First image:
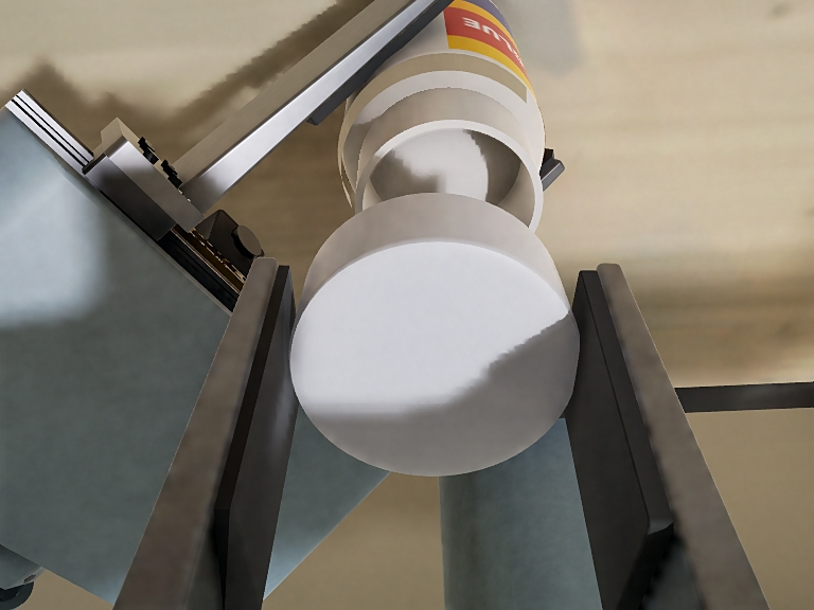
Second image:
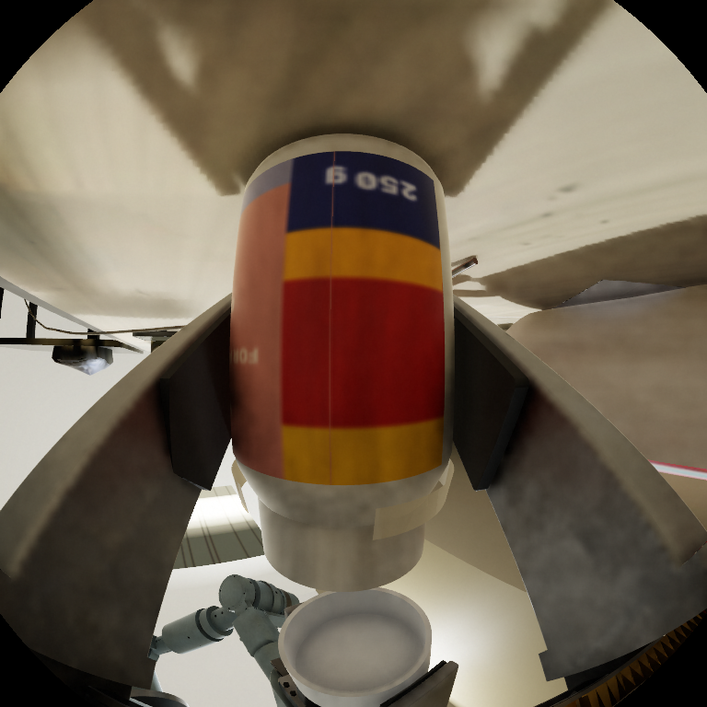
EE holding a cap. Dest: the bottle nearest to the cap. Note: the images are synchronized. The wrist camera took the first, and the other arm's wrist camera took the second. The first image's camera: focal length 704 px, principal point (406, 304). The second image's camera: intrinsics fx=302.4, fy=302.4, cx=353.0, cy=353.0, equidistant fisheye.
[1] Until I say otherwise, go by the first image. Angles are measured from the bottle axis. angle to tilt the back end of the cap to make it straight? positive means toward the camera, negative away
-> -8°

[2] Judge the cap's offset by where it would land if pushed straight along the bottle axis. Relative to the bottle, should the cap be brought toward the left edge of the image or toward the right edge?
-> It should be brought toward the right edge.
